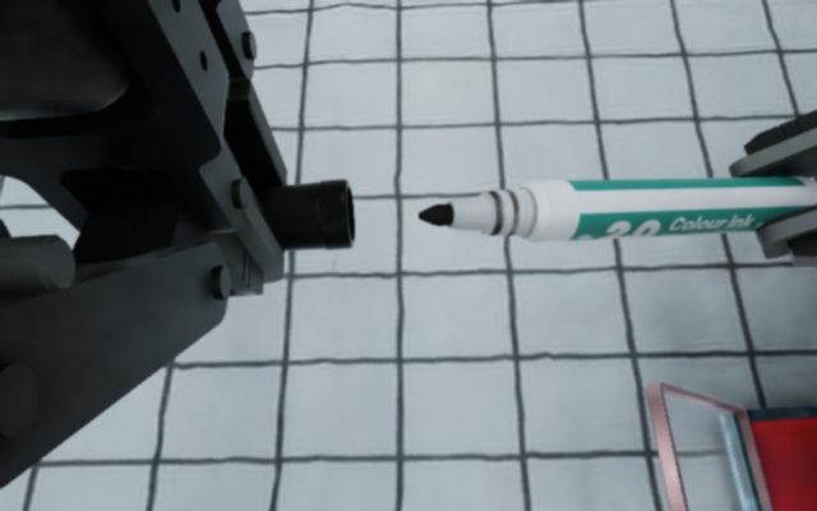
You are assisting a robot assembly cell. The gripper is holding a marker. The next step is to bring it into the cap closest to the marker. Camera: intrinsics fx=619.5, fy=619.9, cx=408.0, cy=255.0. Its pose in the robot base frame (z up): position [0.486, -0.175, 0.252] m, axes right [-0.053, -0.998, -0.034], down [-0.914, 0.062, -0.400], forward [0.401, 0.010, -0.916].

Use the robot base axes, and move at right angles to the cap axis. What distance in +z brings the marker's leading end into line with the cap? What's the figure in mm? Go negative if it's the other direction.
7.1
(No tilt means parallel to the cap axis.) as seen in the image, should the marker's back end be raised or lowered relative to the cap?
it should be raised.
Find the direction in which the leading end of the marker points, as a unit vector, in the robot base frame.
[-0.14, 0.93, 0.34]
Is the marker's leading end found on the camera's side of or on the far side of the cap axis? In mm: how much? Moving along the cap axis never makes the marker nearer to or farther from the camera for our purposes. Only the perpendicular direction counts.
Can't tell exactly from this view: somewhere between 5.0 mm to the far side and 17.0 mm to the far side. A closer look or another angle would help.
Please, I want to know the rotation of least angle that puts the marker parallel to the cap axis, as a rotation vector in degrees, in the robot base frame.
[-20, 0, -8]
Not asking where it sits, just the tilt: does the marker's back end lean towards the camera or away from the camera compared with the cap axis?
Away
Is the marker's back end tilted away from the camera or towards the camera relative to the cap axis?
Away
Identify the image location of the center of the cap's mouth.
(351, 213)
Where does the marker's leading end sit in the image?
(419, 215)
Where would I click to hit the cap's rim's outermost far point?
(353, 213)
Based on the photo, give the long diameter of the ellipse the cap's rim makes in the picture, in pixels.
55 px
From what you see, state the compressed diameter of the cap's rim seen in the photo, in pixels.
6 px
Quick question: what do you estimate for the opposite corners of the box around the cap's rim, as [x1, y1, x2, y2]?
[347, 186, 354, 241]
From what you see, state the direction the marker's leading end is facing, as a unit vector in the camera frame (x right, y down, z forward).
[-0.93, 0.05, -0.36]
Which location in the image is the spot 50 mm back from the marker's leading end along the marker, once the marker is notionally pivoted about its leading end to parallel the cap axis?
(626, 201)
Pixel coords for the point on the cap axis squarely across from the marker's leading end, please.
(418, 209)
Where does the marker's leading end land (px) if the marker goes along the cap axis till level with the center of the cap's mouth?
(354, 220)
